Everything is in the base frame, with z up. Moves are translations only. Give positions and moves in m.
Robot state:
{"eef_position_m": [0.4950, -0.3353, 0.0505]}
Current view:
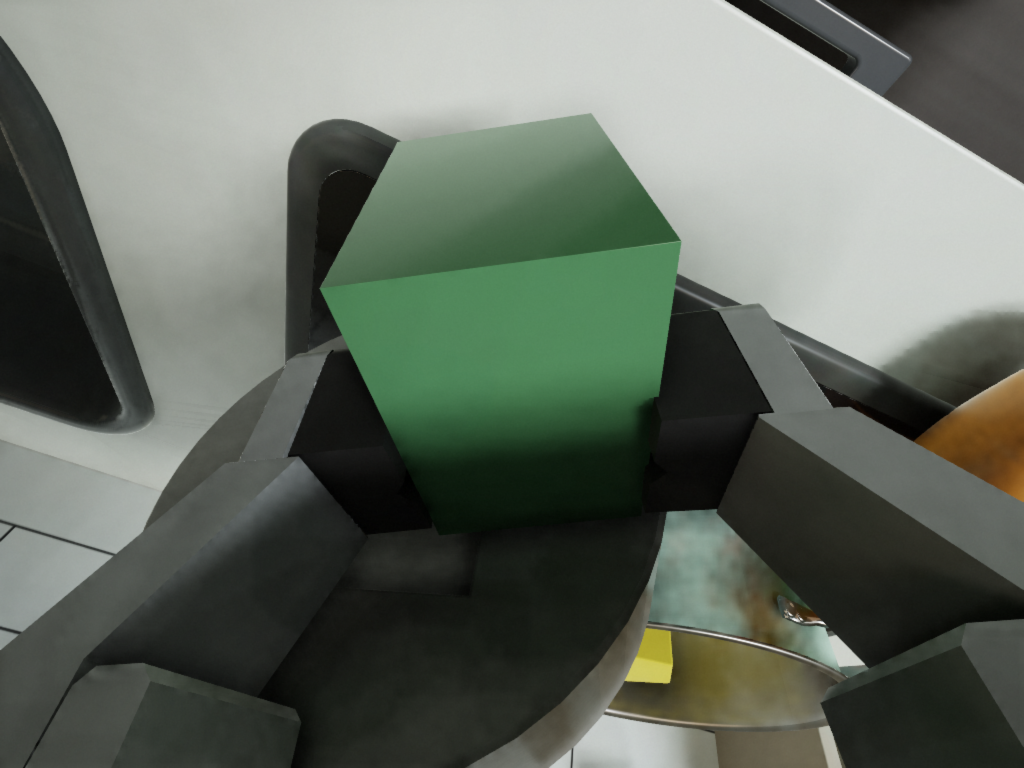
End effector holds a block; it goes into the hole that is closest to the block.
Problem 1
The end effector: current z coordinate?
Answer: 0.0505
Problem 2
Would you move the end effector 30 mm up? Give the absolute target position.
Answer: [0.4950, -0.3353, 0.0805]
